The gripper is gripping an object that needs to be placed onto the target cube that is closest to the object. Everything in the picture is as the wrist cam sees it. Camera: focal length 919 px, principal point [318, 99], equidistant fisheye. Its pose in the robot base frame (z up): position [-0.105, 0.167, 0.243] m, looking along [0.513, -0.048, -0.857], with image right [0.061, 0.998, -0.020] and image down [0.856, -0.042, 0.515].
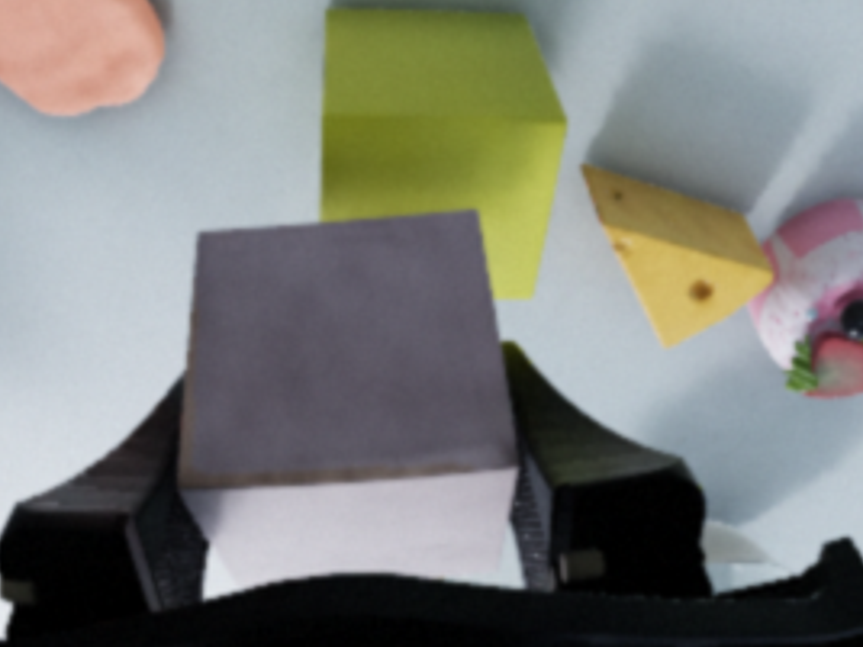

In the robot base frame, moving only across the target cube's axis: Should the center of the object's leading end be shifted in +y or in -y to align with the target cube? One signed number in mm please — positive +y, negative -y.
+23.0
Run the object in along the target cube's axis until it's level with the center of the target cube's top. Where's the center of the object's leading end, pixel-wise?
[347, 230]
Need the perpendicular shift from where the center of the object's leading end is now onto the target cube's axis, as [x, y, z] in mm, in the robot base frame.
[-3.0, 23.0, 0.0]
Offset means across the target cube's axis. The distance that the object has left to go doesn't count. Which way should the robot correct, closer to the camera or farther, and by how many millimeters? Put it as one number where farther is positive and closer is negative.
-2.1 mm
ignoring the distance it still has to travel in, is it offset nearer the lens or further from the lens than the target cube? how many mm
further from the lens, 2.1 mm
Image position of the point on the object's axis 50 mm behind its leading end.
[356, 497]
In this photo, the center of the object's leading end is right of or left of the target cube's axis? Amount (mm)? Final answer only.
left, 23.1 mm
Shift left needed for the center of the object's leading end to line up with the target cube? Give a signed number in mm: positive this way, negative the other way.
-23.1
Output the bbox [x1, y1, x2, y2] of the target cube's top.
[317, 114, 570, 302]
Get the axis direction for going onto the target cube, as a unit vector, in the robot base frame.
[0.00, 0.00, -1.00]
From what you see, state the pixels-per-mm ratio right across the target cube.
3.9
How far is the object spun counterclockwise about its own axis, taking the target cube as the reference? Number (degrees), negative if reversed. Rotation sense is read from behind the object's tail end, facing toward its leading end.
+7
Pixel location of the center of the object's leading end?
[347, 300]
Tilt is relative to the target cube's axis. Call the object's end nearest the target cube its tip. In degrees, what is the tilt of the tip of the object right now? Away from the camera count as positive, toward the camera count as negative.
-11°
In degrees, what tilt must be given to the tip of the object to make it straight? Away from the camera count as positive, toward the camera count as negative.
+11°
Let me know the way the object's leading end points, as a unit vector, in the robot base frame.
[-0.20, -0.02, -0.98]
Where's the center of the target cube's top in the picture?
[437, 217]
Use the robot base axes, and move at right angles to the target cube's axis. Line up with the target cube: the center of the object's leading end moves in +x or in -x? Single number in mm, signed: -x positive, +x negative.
+3.0
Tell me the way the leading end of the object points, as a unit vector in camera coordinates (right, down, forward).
[-0.02, -0.67, 0.74]
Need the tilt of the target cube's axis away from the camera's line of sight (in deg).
39°
